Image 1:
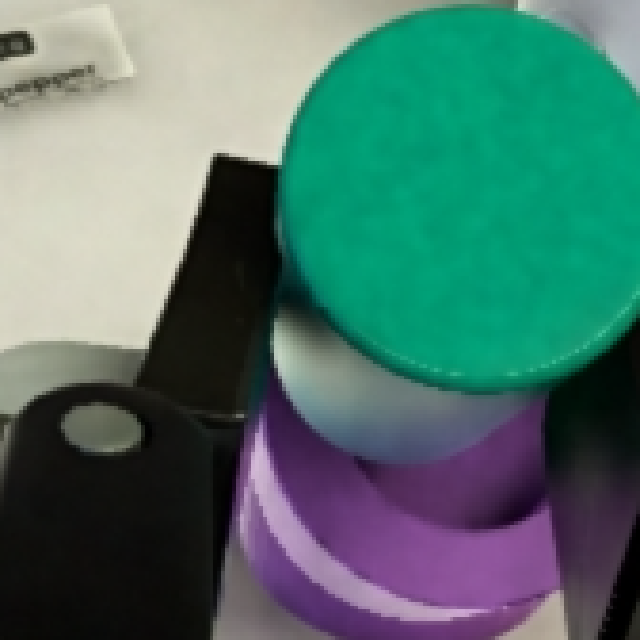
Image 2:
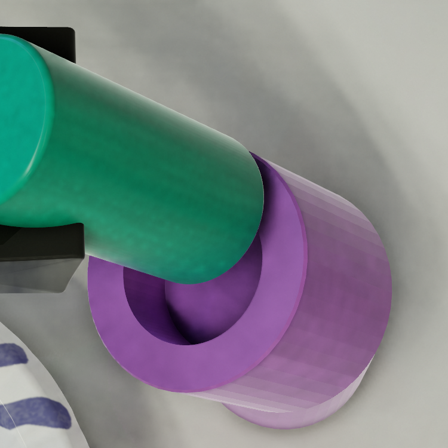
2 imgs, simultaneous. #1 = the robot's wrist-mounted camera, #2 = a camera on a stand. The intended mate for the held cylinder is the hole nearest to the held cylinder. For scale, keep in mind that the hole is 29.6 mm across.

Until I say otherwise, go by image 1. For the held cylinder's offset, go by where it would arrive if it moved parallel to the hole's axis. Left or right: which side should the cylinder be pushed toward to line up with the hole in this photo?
right
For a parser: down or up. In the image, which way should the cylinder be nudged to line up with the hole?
down
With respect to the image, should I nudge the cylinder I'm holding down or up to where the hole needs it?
down
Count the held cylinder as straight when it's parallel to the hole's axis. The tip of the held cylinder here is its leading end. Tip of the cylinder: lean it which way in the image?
Left
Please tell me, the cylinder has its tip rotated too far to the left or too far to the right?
Too far to the right.
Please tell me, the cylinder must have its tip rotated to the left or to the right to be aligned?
To the left.
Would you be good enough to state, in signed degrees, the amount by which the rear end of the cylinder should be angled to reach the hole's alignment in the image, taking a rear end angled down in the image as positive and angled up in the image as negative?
-3°
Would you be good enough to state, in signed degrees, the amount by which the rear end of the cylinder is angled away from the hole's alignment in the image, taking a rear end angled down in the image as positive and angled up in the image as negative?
+3°
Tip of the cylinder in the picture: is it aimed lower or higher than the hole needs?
higher
